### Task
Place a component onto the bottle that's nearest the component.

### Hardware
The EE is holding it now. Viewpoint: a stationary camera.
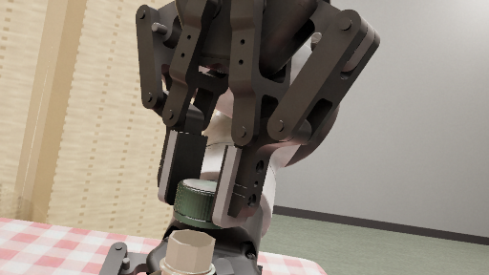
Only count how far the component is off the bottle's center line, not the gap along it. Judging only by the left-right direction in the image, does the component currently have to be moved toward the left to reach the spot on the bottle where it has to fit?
Yes
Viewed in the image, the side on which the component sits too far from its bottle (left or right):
Right
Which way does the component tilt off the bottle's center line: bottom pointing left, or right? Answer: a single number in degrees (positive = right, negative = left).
-1
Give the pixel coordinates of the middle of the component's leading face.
(201, 219)
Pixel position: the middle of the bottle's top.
(192, 237)
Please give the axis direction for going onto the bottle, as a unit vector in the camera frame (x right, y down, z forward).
[-0.18, 0.98, 0.10]
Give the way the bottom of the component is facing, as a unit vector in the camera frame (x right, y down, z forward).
[-0.19, 0.98, 0.07]
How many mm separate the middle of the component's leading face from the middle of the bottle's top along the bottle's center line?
11.6 mm
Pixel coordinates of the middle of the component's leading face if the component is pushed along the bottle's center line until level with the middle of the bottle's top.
(197, 241)
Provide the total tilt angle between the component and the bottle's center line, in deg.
2
